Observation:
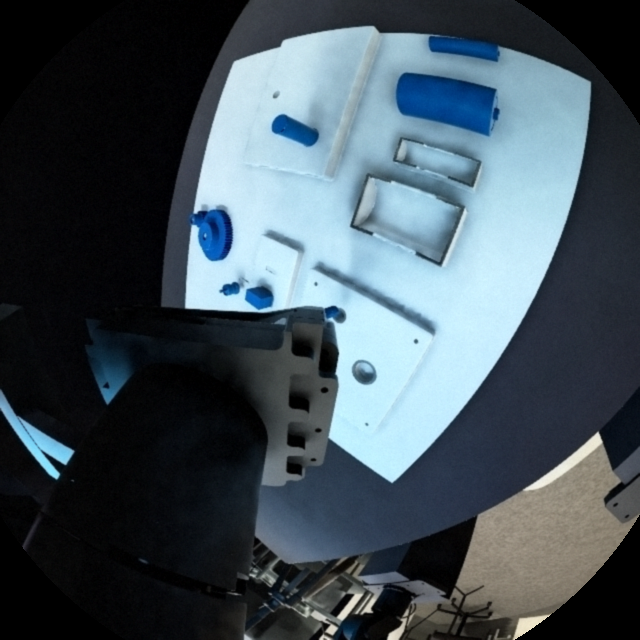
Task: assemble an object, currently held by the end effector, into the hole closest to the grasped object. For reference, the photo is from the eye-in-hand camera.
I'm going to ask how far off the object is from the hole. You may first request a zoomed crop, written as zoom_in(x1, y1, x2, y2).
zoom_in(290, 250, 390, 350)
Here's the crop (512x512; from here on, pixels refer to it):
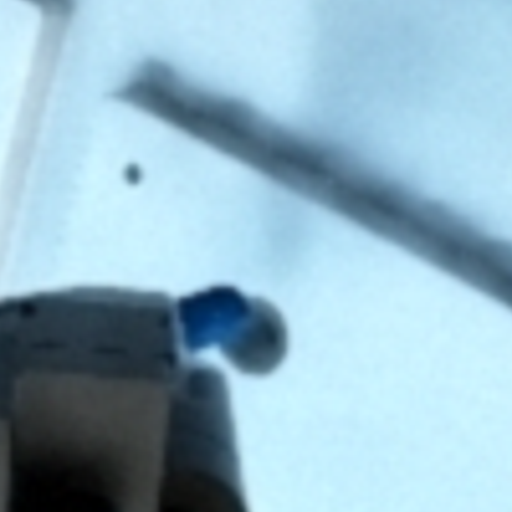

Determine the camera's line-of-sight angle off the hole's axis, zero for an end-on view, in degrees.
35

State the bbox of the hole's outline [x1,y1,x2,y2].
[227, 307, 276, 363]

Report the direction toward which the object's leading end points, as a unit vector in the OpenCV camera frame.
[0.67, -0.25, 0.69]

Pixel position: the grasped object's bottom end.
(228, 311)

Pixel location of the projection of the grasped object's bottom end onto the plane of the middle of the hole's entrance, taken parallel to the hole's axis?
(267, 295)

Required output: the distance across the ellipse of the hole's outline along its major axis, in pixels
58

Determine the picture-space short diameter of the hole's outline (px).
47

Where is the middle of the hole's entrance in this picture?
(251, 335)

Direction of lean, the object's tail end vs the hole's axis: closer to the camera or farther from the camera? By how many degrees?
7° farther

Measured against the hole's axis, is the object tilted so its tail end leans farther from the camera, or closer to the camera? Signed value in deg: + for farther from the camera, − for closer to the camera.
7

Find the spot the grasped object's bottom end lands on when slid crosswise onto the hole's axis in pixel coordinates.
(212, 352)

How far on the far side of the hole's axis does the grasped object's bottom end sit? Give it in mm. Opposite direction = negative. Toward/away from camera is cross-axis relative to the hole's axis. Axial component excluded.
-5.4

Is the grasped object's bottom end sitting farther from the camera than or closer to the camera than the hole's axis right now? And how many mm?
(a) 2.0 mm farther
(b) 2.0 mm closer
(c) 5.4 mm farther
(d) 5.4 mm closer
d

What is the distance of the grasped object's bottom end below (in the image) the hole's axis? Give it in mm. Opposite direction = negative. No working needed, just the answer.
-4.7

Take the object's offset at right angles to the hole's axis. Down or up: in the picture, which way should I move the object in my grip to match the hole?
down

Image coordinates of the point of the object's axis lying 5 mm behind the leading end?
(206, 319)
